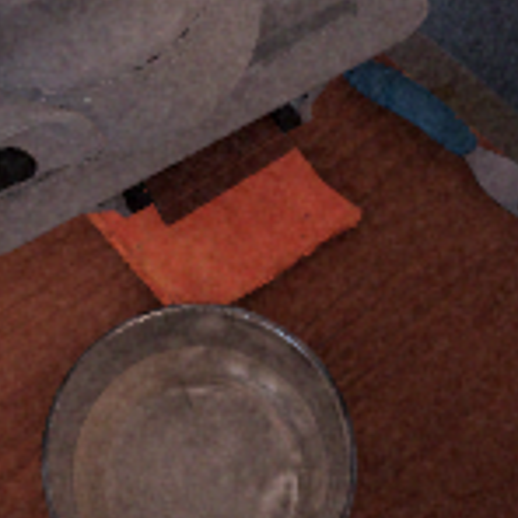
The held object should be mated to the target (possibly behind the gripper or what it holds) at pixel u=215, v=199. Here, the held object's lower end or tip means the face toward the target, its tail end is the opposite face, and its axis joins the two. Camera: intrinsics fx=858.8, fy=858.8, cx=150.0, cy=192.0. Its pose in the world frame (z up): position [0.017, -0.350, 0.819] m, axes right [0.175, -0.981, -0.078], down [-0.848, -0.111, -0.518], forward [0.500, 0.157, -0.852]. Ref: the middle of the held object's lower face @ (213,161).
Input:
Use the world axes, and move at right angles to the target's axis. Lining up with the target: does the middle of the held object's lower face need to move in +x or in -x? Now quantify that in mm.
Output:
+x, 2.3 mm
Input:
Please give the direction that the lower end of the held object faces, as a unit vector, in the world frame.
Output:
[0.13, -0.25, -0.96]
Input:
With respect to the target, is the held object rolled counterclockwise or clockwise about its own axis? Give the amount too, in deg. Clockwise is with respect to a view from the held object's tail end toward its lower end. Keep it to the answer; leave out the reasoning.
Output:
clockwise, 12 deg
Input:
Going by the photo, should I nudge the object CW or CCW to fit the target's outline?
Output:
Nudge it 12° CCW.
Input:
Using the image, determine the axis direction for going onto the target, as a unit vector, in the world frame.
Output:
[0.00, 0.00, -1.00]
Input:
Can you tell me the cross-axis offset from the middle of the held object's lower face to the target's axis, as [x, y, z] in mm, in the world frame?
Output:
[2.3, 0.3, 0.0]
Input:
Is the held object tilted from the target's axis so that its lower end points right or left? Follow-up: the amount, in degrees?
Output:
right, 15 deg
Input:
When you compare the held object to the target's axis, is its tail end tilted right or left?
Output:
left
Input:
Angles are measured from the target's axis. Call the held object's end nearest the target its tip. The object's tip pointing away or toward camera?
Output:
away
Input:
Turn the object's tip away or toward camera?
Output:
toward
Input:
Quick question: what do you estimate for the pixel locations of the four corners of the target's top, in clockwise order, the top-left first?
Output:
(70,185), (228,82), (366,213), (198,338)
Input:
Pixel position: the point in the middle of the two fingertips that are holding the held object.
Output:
(211,157)
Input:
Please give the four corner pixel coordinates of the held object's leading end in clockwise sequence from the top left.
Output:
(136,172), (259,95), (296,148), (167,228)
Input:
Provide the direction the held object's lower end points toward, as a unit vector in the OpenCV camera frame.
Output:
[0.34, 0.41, 0.85]
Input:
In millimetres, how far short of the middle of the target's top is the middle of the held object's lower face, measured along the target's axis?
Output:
Unclear at this size: about 4 to 48 mm. A closer look would help.
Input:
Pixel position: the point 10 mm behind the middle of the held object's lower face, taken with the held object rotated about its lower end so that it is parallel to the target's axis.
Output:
(213,148)
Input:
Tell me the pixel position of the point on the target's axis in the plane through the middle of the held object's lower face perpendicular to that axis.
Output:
(213,156)
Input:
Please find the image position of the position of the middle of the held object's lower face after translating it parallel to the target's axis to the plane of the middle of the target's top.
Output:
(214,203)
